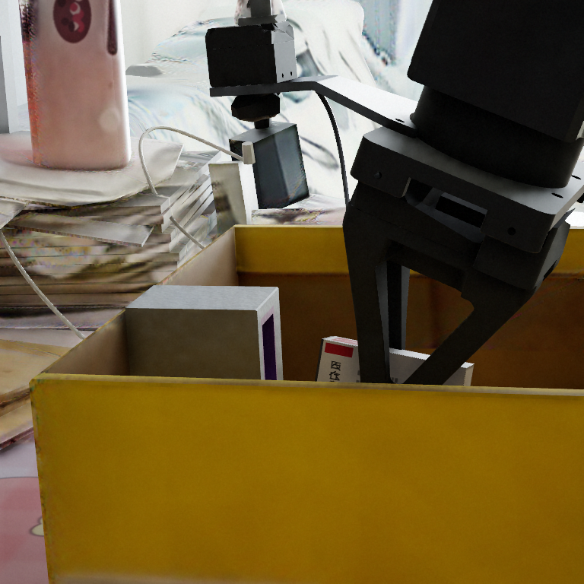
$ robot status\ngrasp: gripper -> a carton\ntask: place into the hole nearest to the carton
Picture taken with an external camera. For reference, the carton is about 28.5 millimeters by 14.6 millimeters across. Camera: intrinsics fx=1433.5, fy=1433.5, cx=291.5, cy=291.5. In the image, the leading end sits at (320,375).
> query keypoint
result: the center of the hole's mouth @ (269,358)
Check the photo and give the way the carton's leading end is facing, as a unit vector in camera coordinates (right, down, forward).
[-0.94, -0.18, 0.29]
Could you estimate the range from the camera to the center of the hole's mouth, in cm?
53.4 cm
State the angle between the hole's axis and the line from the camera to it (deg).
76°
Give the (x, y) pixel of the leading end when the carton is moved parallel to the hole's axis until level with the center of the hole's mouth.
(265,373)
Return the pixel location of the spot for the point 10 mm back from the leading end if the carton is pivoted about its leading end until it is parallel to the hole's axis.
(347,375)
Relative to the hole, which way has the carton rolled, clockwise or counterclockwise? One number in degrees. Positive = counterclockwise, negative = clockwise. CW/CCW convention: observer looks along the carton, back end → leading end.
-12
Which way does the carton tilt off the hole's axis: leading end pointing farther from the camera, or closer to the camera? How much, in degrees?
farther, 3°
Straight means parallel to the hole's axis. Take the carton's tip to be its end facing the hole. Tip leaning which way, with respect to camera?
Away from the camera.
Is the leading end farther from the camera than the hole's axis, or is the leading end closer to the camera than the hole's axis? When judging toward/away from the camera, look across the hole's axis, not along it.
closer
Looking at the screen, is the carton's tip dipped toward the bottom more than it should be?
No
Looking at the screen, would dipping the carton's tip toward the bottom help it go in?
Yes
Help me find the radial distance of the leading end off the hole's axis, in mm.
8 mm
